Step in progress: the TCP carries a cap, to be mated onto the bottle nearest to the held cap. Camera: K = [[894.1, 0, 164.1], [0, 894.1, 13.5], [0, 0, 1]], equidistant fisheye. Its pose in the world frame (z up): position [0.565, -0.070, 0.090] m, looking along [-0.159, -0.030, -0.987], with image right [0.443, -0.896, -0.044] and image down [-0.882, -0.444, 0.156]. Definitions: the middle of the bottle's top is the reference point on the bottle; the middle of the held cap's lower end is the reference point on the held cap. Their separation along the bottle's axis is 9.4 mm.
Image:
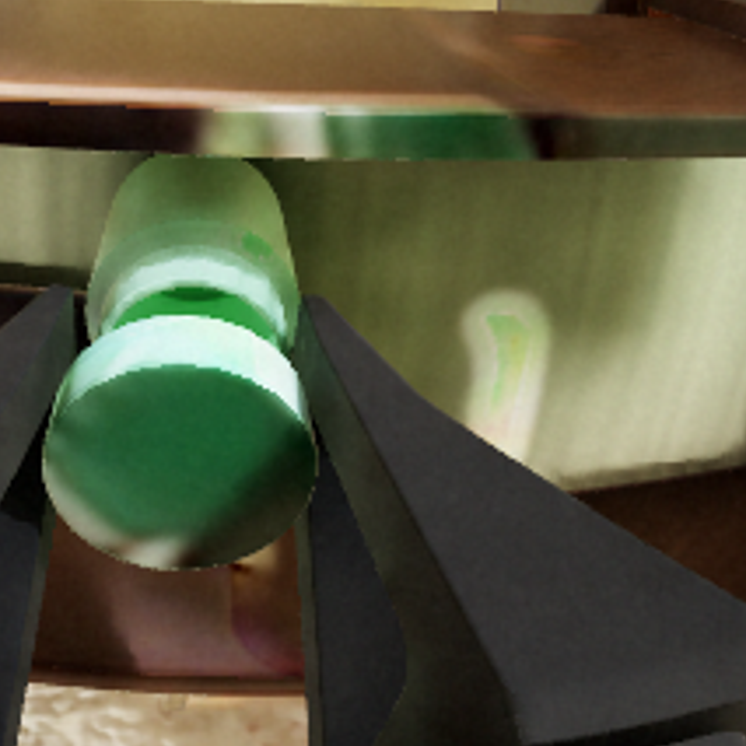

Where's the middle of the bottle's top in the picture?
(191, 365)

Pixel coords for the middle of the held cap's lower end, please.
(181, 421)

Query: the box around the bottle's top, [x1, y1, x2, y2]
[92, 278, 290, 443]

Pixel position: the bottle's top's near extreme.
(195, 277)

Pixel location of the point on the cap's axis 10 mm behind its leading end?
(179, 472)

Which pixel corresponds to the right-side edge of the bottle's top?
(291, 367)

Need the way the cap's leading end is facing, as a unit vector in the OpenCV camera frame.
[0.03, -0.15, 0.99]

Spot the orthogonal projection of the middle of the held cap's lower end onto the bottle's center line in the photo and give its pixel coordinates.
(189, 407)

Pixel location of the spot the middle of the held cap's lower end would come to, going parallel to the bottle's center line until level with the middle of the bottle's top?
(183, 379)

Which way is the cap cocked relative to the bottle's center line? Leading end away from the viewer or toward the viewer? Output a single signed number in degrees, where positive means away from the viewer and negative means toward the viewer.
0

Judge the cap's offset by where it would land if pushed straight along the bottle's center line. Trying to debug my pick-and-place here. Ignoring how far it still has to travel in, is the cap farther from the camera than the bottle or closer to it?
Farther

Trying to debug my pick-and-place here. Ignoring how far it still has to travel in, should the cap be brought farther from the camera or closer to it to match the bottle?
Closer

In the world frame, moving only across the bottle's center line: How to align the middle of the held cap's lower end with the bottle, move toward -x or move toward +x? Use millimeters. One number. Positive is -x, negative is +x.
-2.3

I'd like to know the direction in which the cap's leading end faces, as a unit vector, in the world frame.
[-0.01, 0.01, -1.00]

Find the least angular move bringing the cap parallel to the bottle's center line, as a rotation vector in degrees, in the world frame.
[-1, 0, 0]

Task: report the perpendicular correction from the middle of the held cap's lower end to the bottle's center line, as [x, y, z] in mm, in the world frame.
[2.3, 0.0, 0.0]
